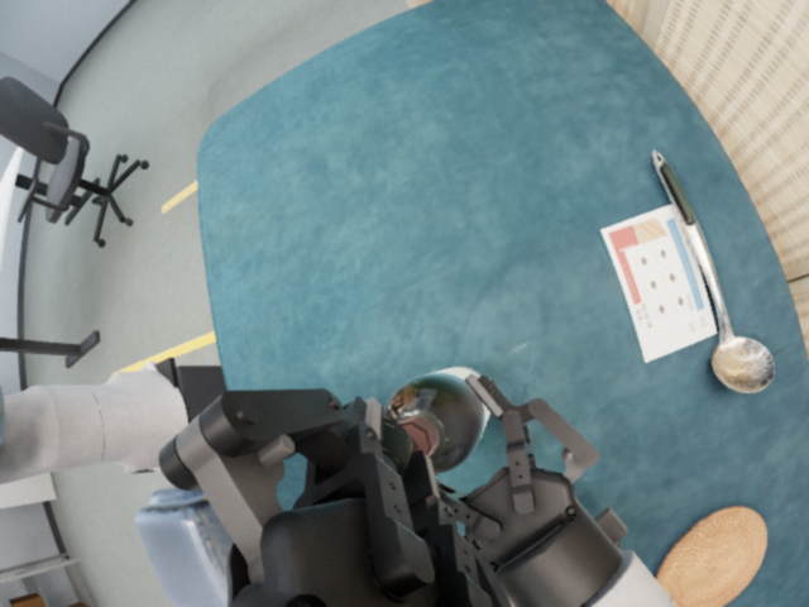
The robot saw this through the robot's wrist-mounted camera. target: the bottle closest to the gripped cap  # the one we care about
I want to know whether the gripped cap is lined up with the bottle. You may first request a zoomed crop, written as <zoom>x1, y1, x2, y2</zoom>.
<zoom>320, 370, 450, 500</zoom>
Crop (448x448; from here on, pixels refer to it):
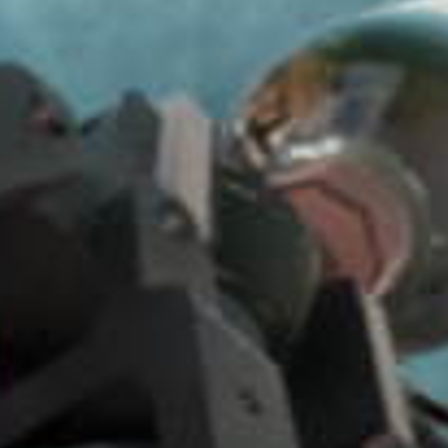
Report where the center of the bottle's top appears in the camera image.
[304, 256]
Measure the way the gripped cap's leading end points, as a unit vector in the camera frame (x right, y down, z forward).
[0.23, -0.34, 0.91]
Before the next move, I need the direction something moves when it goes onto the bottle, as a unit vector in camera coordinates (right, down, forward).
[0.30, 0.13, 0.95]
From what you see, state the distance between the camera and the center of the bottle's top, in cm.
19.5 cm
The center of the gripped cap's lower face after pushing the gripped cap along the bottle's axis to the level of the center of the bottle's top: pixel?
[254, 220]
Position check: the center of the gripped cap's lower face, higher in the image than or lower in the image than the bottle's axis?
Higher
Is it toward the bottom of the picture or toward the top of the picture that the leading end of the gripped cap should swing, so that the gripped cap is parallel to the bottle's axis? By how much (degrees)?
Down, 27°
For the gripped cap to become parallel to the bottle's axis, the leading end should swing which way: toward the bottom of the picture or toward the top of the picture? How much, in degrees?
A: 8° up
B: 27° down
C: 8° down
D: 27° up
B
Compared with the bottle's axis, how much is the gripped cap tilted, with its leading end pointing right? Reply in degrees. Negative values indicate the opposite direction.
-2
